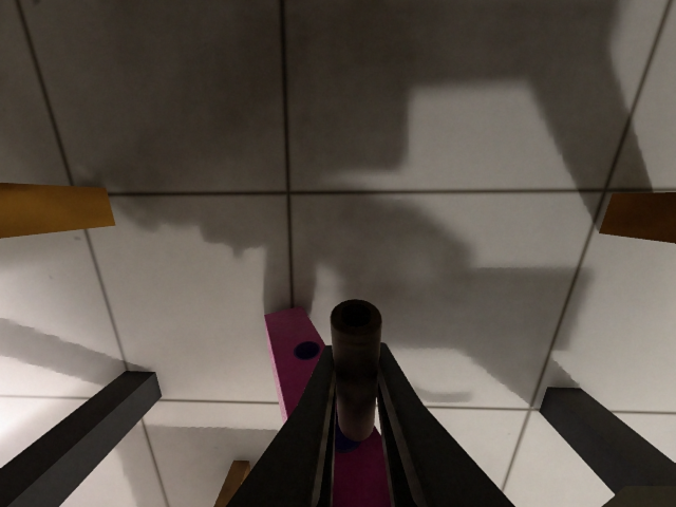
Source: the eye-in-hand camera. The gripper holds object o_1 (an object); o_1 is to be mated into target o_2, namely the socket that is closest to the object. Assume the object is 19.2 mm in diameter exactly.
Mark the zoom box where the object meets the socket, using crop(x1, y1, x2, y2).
crop(270, 257, 520, 507)
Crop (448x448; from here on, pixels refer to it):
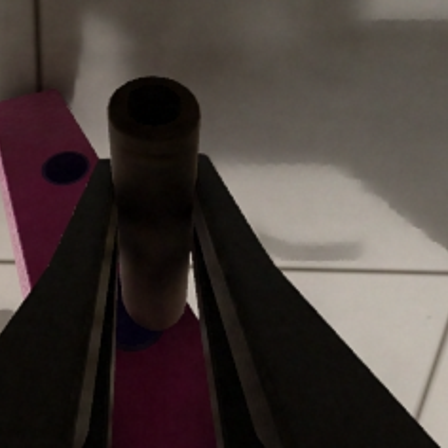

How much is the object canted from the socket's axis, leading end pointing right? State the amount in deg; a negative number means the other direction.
+1

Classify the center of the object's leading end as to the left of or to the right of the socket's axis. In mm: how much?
Right, 7.0 mm

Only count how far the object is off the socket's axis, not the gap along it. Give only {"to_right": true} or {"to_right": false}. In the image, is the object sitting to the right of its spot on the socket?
{"to_right": true}

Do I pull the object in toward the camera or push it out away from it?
Push it out away from the camera, 0.9 mm.

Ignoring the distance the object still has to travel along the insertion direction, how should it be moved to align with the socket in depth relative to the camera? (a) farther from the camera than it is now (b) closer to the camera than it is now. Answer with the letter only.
a

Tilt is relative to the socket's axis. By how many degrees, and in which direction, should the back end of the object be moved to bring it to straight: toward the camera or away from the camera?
13°, away from the camera

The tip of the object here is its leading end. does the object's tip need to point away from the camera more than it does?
no

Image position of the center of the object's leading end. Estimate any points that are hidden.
(154, 291)

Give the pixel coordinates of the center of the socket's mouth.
(131, 307)

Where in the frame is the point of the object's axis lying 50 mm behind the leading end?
(153, 182)

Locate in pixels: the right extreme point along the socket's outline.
(164, 308)

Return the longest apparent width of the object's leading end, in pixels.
77 px

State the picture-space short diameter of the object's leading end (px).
64 px

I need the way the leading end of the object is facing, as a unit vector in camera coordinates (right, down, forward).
[0.04, 0.89, 0.46]

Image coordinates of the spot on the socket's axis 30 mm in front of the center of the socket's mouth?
(130, 229)

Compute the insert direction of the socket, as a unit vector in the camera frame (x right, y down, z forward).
[0.01, 0.97, 0.25]

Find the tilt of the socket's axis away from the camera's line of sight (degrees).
35°

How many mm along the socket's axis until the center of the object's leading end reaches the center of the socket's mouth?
8.1 mm

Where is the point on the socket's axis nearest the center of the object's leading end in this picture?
(130, 287)

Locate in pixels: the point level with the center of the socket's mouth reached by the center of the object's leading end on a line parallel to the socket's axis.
(153, 311)
